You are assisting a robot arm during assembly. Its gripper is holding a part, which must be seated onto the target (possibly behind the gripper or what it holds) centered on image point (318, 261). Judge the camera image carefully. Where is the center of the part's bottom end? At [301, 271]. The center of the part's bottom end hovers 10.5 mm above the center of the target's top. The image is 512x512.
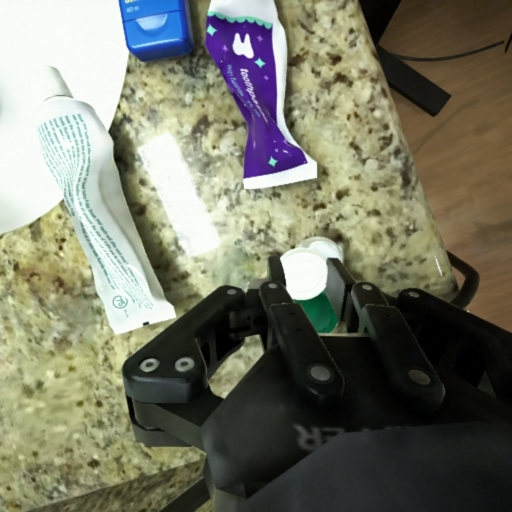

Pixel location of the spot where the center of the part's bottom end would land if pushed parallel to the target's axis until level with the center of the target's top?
[300, 268]

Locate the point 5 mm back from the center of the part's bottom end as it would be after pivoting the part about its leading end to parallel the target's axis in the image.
[301, 273]

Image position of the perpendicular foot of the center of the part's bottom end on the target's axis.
[320, 264]

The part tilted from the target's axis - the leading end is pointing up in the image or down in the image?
up

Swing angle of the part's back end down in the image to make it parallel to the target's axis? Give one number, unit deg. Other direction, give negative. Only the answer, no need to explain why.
-11

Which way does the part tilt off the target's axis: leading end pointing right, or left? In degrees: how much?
left, 6 degrees

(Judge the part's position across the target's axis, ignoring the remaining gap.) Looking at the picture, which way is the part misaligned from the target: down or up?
Down

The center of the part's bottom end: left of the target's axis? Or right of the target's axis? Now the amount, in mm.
left, 12 mm

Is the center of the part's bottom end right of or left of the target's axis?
left
